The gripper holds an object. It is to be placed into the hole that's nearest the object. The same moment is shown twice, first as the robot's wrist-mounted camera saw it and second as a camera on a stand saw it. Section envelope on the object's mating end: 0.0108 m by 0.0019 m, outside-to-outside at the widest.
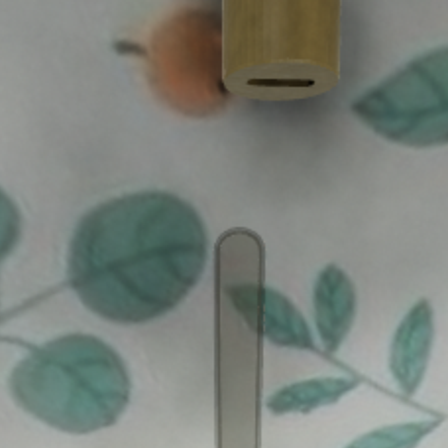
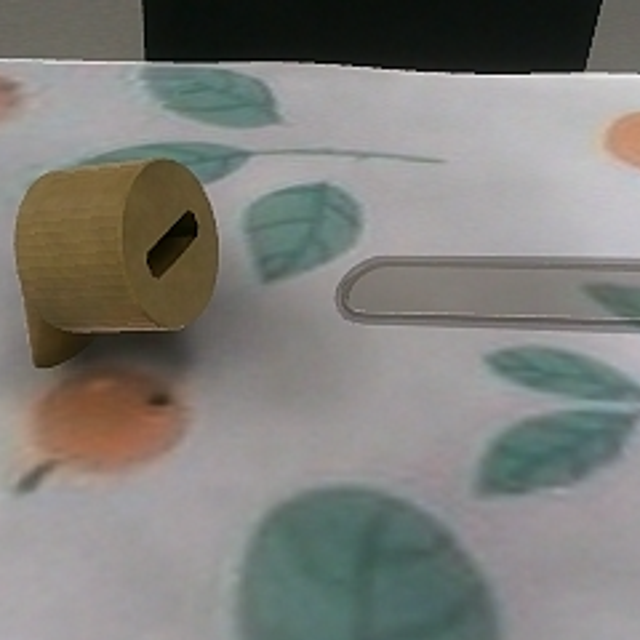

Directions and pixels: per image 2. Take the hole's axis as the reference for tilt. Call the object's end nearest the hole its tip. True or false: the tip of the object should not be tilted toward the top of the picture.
True

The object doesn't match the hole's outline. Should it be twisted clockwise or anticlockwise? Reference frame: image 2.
clockwise

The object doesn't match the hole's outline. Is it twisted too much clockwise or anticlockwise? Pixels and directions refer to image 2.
anticlockwise

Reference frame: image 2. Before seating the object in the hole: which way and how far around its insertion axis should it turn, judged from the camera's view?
clockwise 12°

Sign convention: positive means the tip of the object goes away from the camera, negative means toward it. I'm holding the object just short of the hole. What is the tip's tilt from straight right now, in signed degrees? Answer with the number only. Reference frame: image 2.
-2

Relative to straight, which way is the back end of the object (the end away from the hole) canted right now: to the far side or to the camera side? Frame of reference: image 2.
Far side

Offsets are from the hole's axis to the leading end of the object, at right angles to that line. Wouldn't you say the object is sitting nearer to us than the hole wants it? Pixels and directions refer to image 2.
Yes

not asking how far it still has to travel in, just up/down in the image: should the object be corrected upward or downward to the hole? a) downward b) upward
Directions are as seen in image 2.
b

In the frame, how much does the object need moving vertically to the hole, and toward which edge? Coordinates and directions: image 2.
6.5 mm, toward the top edge
